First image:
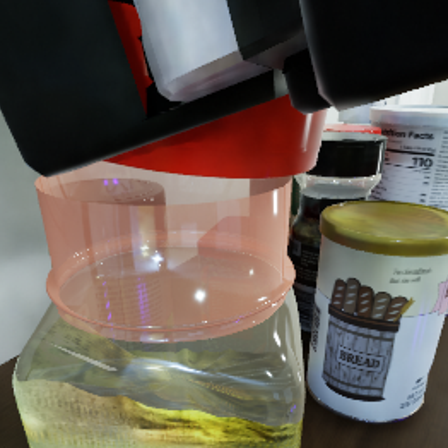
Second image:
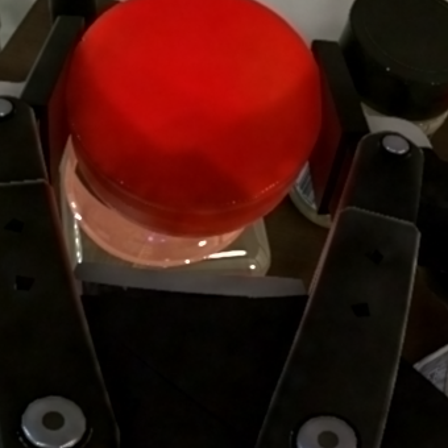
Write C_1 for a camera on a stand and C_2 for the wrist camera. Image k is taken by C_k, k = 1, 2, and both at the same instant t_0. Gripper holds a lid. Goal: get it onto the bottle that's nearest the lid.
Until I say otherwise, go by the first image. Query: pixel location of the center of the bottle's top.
(173, 264)
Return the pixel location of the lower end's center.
(177, 139)
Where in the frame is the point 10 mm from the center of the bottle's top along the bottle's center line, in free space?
(170, 218)
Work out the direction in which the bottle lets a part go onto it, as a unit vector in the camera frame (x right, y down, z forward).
[0.00, 0.88, 0.48]
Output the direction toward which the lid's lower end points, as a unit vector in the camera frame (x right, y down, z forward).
[-0.14, 0.84, 0.52]
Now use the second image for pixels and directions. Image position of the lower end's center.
(190, 125)
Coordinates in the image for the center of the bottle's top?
(162, 174)
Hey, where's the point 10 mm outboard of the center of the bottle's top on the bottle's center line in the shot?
(164, 155)
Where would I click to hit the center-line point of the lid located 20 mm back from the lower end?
(197, 82)
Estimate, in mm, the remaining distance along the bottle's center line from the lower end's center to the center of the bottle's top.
24.4 mm
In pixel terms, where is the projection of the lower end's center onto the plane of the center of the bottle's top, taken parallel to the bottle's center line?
(182, 177)
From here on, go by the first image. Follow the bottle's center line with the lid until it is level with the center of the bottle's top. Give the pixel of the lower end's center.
(184, 255)
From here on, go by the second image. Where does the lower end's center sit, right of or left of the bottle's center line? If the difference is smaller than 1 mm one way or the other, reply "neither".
Right
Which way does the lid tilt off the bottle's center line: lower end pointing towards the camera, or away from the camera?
Away
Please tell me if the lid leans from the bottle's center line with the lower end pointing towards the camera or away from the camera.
Away
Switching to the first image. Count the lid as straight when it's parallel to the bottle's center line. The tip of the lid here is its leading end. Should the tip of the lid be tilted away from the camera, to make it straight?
No
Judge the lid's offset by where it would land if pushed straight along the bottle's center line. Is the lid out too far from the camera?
Yes
